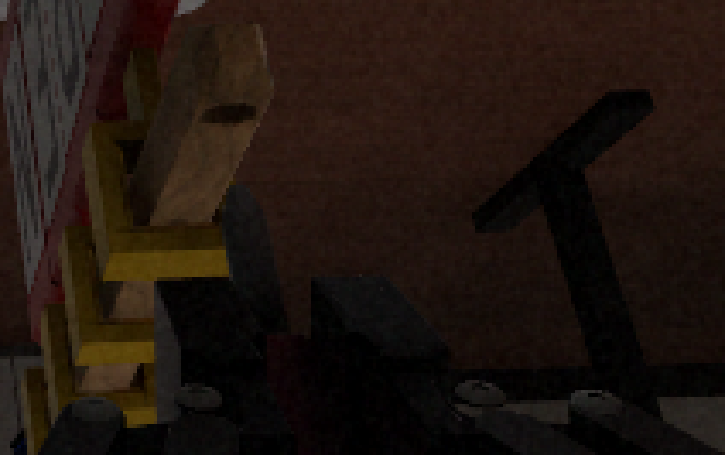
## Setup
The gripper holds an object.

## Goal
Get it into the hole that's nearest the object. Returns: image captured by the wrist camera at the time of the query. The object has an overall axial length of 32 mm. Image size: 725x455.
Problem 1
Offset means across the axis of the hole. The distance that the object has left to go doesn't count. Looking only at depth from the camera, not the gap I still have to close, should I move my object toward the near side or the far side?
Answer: Toward the far side.

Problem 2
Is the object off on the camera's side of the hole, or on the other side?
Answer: the camera's side

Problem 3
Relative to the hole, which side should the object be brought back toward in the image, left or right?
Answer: Right

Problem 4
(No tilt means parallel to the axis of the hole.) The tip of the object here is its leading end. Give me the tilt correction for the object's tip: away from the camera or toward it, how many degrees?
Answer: Toward the camera, 5°

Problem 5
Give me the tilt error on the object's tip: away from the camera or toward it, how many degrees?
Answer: Away from the camera, 5°

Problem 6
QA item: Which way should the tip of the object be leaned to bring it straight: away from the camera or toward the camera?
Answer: The tip should be leaned 5° toward the camera.
